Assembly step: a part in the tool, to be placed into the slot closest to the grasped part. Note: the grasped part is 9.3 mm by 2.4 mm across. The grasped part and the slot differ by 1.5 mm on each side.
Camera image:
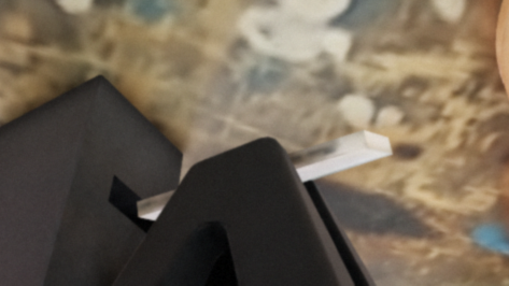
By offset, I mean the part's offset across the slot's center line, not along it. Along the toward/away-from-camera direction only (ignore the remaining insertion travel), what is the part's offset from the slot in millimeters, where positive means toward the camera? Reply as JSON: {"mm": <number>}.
{"mm": 1.3}
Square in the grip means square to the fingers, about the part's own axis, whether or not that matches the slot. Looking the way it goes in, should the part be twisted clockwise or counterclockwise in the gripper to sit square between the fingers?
It should be twisted clockwise in the gripper.
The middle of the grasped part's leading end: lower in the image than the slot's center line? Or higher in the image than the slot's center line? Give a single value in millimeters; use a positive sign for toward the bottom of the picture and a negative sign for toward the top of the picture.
2.0
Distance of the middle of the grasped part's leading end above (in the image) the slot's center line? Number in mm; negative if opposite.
-2.0
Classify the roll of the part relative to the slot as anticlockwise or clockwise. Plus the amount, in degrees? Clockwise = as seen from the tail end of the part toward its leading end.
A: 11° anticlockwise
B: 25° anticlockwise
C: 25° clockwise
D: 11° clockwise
B
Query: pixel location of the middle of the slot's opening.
[135, 208]
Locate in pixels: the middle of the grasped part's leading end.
[156, 214]
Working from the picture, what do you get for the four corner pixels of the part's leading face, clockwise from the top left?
[136, 201], [172, 211], [174, 225], [138, 217]
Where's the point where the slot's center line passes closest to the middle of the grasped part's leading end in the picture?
[156, 200]
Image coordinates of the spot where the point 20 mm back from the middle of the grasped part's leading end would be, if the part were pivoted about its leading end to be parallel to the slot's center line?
[264, 173]
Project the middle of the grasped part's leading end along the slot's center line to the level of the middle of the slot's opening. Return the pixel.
[135, 221]
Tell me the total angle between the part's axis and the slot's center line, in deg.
2
